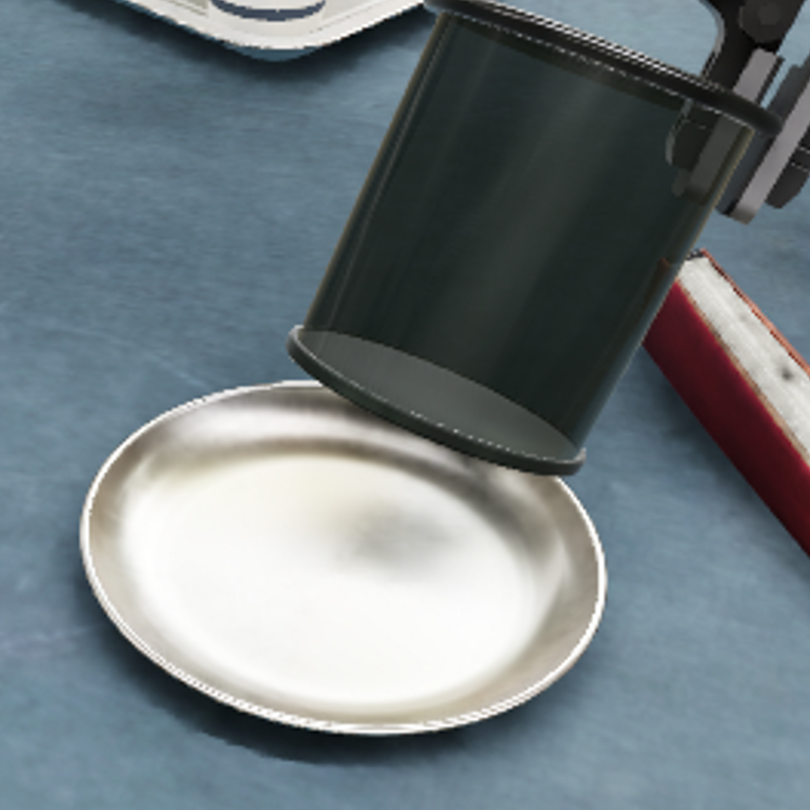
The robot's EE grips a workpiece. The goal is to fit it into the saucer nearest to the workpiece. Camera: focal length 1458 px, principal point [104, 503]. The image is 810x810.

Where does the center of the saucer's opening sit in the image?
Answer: [338, 533]

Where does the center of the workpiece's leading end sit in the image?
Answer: [430, 404]

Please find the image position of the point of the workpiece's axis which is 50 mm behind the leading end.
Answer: [512, 230]

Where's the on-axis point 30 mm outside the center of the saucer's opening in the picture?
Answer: [353, 446]

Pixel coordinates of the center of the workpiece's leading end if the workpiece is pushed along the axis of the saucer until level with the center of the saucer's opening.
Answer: [413, 486]

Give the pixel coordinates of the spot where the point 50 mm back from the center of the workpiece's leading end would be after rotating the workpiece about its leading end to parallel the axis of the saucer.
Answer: [463, 241]

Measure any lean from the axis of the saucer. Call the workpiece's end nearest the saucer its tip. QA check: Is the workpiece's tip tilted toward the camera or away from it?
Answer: The tip is tilted 23° toward the camera.

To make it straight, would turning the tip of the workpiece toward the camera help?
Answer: No

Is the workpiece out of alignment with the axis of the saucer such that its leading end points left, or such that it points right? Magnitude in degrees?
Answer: Left, 14 degrees

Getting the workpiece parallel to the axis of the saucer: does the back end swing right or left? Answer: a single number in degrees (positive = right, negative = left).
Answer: -14

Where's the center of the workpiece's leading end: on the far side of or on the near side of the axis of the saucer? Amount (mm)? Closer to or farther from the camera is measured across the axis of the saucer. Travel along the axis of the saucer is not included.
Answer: Far side, 25.7 mm

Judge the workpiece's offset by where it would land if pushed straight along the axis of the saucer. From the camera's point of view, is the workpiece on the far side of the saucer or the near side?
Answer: The far side
